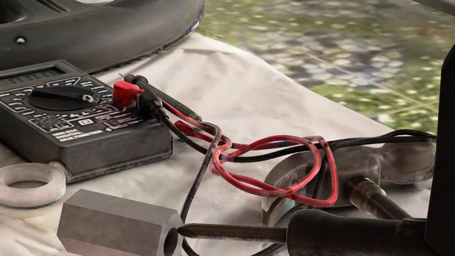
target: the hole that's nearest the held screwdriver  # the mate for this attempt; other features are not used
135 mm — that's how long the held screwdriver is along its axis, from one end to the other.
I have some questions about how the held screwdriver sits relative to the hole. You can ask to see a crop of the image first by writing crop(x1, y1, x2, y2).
crop(130, 146, 240, 256)
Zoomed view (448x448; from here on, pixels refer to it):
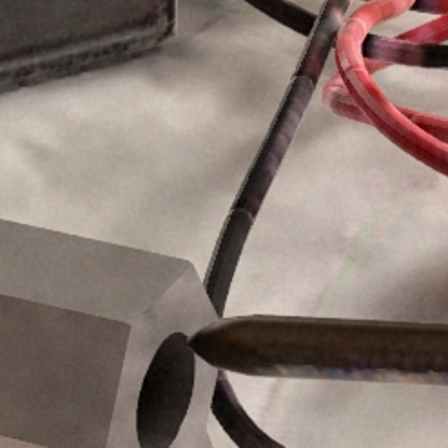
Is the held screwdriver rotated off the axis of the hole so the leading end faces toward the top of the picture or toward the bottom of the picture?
Down
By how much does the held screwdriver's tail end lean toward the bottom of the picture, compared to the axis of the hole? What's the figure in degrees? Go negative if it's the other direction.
-8
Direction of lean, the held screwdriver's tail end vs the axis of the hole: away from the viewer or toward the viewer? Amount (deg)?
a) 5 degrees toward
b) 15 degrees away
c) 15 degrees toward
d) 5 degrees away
a
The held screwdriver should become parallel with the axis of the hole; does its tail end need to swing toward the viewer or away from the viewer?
Away
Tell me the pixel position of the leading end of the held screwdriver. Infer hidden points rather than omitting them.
(190, 341)
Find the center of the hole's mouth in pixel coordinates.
(166, 394)
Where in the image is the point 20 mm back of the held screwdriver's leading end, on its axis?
(374, 354)
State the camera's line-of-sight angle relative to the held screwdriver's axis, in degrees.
61 degrees
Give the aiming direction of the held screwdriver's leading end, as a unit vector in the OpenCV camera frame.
[-0.89, -0.02, 0.45]
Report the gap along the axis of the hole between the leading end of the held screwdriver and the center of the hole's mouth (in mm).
1.6 mm
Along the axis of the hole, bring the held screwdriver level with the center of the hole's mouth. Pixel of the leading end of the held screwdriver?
(175, 338)
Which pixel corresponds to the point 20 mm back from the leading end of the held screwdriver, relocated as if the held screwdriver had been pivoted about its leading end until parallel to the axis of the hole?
(378, 384)
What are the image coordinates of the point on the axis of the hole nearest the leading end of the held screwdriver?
(180, 398)
